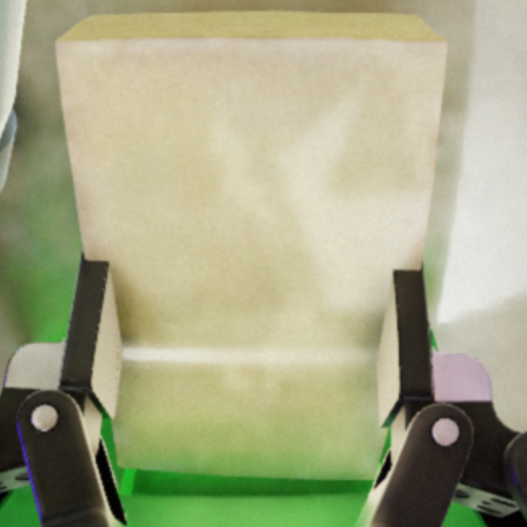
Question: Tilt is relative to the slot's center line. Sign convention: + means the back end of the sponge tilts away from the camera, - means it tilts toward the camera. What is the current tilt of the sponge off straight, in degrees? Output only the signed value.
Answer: +3
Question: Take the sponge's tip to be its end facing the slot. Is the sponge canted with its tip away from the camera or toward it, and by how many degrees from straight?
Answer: Tip toward the camera, 3°
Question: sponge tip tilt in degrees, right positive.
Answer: -4
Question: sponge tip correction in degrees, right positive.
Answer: 4
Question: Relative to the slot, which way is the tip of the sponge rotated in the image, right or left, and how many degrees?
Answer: Left, 4 degrees
